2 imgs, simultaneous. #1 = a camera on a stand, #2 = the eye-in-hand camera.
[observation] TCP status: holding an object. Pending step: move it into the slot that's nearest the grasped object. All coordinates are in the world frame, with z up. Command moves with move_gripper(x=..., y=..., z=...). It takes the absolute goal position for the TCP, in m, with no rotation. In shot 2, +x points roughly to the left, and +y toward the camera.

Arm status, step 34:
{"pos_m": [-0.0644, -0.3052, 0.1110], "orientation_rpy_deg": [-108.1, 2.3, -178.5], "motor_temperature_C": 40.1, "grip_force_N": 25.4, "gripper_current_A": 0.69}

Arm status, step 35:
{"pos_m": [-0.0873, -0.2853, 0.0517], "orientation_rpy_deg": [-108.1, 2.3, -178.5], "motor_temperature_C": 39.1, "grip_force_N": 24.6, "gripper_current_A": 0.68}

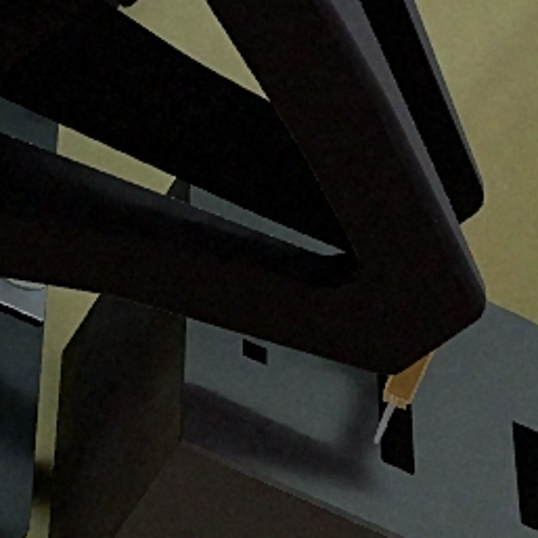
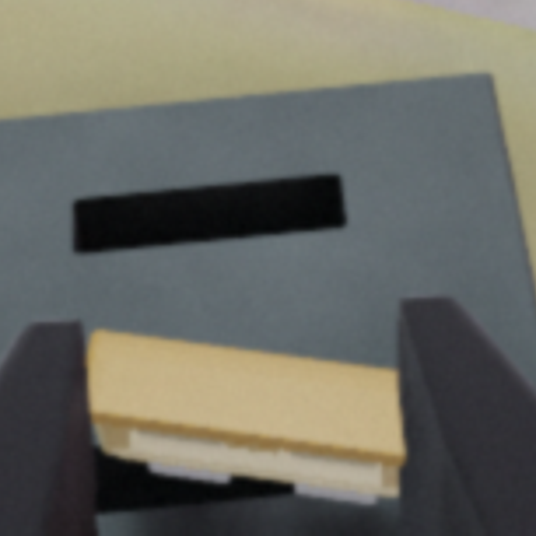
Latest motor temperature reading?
39.1 C

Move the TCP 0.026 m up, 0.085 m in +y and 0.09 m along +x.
move_gripper(x=0.0027, y=-0.2003, z=0.0777)

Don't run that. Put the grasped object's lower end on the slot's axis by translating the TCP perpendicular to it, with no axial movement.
move_gripper(x=-0.0850, y=-0.2873, z=0.0517)
